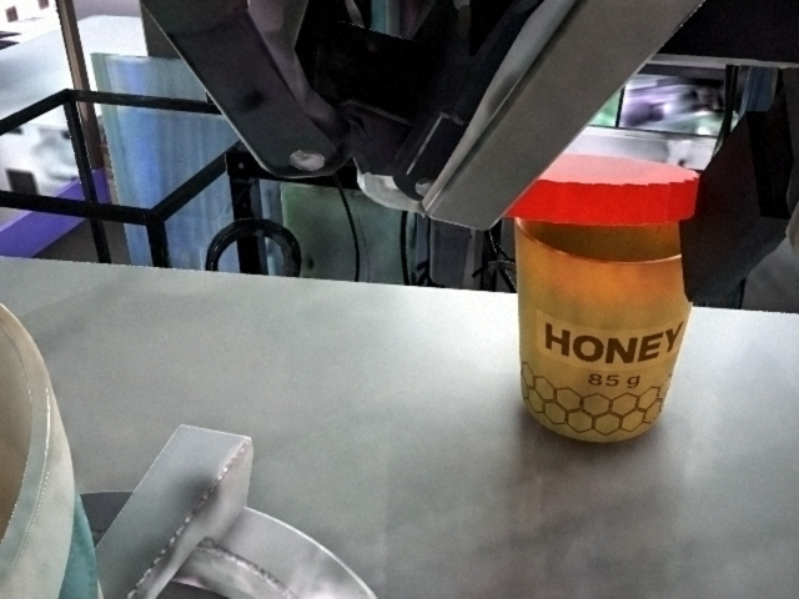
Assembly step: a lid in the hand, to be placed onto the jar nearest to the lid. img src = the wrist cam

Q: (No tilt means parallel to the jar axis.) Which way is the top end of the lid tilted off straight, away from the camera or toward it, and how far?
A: Away from the camera, 15 degrees
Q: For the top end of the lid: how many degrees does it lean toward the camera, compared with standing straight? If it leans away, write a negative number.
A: -15°
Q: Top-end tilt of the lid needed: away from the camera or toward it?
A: The top end needs tilting 15° toward the camera.
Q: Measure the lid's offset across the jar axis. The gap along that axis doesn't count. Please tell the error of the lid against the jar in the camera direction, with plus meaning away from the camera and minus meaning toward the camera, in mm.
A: -18 mm
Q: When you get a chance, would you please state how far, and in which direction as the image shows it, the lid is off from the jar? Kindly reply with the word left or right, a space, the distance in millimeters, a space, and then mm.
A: left 9 mm
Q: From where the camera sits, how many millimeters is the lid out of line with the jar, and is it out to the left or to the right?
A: 9 mm, to the left
